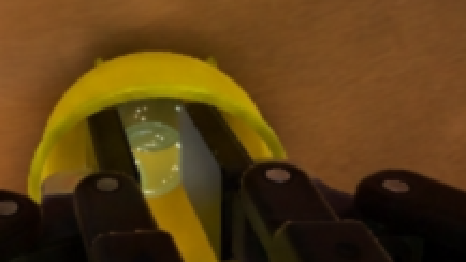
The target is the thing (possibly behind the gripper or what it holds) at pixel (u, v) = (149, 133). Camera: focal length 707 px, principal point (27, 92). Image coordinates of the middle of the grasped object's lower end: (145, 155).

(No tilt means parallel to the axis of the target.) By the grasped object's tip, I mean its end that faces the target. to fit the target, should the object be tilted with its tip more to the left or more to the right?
right
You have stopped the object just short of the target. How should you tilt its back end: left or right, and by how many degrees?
Left, 8°
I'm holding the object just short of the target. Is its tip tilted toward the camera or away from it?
Away from the camera.
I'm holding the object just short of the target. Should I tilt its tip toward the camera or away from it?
Toward the camera.
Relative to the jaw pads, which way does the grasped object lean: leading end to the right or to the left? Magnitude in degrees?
left, 1°
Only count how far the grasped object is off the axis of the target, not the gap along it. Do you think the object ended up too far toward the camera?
No
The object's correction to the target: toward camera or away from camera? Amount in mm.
Toward camera, 2.7 mm.
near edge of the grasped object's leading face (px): (141, 119)
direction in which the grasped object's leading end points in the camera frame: [-0.03, -0.36, 0.93]
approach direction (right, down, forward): [0.08, -0.53, 0.84]
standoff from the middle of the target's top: 5.6 mm
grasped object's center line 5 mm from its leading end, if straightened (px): (147, 168)
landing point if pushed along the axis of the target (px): (144, 142)
